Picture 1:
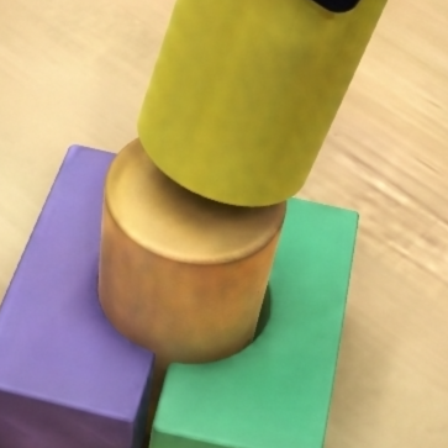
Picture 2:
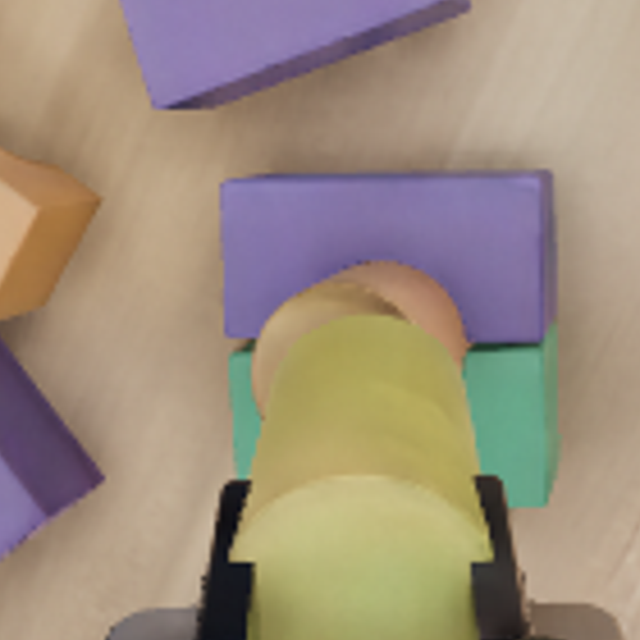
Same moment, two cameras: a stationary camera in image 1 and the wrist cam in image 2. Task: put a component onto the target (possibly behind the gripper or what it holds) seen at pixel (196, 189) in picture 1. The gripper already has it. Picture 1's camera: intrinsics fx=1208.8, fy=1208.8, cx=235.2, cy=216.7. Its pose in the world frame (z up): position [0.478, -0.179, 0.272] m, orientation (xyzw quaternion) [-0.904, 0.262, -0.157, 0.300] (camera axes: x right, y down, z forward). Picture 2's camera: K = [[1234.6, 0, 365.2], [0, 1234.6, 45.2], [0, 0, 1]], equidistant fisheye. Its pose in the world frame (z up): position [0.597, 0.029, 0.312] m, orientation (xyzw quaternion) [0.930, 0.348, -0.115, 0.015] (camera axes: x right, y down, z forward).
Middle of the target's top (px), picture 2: (340, 380)
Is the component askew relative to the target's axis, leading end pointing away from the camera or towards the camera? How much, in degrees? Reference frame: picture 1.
Towards, 11 degrees
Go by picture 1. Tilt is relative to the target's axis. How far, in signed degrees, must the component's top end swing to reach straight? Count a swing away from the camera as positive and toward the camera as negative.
-11°
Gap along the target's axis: 0.0072 m
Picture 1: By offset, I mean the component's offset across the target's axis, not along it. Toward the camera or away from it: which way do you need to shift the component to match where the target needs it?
Toward
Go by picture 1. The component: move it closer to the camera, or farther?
Closer
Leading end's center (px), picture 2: (367, 405)
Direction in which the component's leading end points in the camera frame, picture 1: [-0.31, 0.72, 0.62]
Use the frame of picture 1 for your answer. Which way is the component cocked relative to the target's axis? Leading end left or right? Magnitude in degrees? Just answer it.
Left, 10 degrees
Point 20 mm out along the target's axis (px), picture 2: (313, 403)
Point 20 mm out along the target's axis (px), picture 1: (207, 125)
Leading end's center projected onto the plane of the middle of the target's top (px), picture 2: (375, 397)
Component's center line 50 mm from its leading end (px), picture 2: (364, 521)
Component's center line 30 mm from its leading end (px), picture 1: (268, 32)
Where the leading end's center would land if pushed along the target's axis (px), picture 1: (218, 169)
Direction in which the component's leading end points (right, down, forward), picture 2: [0.01, -0.09, 1.00]
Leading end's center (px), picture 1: (222, 147)
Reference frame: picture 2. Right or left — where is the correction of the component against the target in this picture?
Left
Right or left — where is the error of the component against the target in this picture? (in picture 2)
Right
